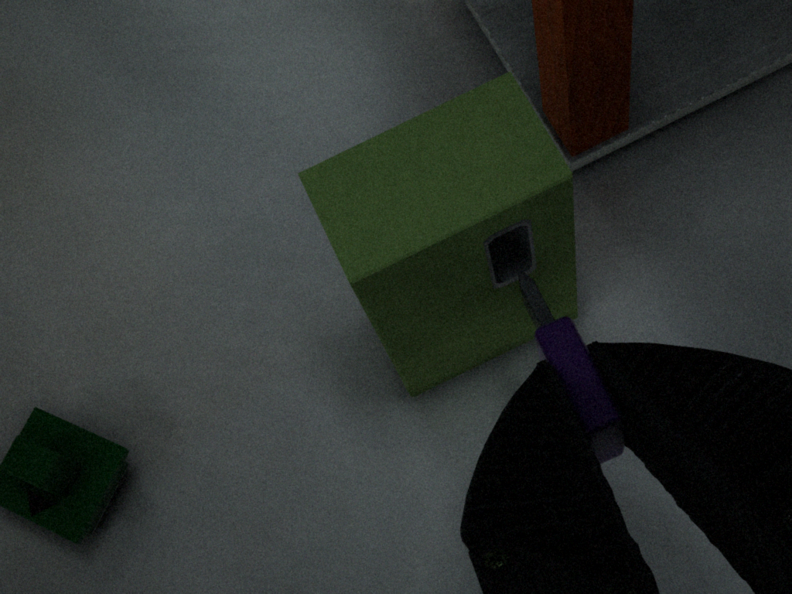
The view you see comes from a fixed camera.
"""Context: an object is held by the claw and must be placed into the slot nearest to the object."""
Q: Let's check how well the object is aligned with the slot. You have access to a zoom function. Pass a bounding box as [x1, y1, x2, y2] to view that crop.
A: [380, 170, 730, 520]
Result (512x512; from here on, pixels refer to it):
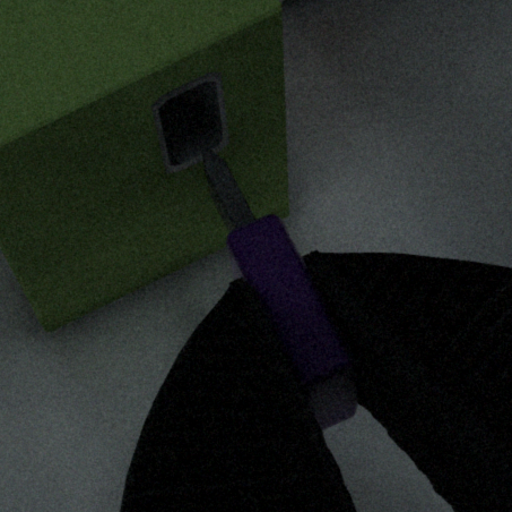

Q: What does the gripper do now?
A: Tilt the object's rear end 5° away from the viewer, pivoting on its leading end. Shift the object 10 mm toward the viewer. Then guide it straight in.

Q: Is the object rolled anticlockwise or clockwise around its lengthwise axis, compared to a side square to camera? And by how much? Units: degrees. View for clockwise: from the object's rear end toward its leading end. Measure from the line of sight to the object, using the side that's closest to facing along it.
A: 6° clockwise

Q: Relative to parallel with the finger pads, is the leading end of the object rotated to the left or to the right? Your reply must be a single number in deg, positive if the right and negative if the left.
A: -1

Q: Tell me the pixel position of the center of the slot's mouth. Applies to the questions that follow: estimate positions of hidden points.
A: x=192, y=125

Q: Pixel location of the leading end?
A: x=207, y=159

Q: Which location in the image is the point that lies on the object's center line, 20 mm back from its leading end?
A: x=260, y=261

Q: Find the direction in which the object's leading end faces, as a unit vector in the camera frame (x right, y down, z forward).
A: [-0.35, -0.80, 0.48]

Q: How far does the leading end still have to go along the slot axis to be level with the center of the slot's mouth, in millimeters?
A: 2 mm

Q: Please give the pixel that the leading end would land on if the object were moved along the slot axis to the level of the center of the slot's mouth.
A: x=201, y=147
